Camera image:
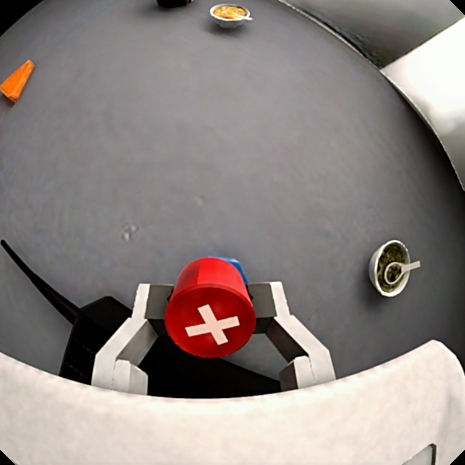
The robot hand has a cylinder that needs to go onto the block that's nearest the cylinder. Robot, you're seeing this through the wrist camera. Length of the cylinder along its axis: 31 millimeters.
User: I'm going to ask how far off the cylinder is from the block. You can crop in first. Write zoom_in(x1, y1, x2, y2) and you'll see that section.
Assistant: zoom_in(120, 220, 270, 370)
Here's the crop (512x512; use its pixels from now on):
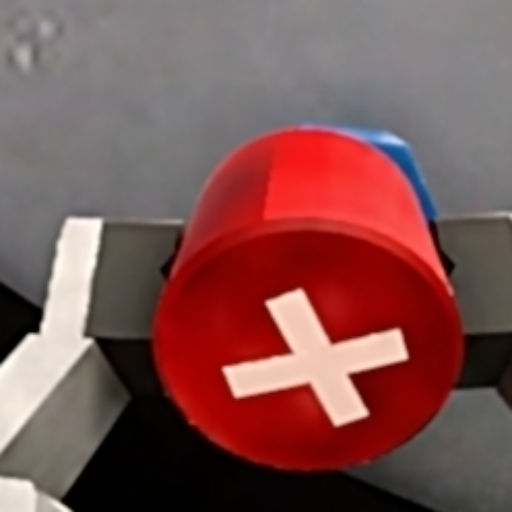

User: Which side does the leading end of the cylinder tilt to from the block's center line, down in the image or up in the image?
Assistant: Up

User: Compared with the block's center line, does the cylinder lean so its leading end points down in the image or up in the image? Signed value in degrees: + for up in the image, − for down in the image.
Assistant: +13

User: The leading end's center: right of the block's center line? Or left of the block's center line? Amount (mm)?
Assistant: Left, 5.1 mm

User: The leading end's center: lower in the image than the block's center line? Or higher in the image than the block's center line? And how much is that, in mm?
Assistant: Higher, 1.9 mm

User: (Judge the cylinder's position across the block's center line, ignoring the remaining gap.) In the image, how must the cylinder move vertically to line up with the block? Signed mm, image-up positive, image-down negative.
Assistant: -1.9 mm

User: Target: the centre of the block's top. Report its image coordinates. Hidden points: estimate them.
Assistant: (343, 232)

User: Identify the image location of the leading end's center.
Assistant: (308, 235)

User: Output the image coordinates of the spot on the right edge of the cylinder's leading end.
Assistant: (422, 234)

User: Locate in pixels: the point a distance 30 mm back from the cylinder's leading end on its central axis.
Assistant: (308, 358)

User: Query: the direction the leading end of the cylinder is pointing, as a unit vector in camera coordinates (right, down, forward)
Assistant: [-0.09, -0.16, 0.98]

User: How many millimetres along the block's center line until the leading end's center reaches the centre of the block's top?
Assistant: Hard to tell from nearly end-on: about 4 to 16 mm. A side view would settle it.

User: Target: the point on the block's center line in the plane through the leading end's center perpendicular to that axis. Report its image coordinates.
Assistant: (346, 249)

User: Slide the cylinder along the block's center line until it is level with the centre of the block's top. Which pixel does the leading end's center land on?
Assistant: (309, 220)
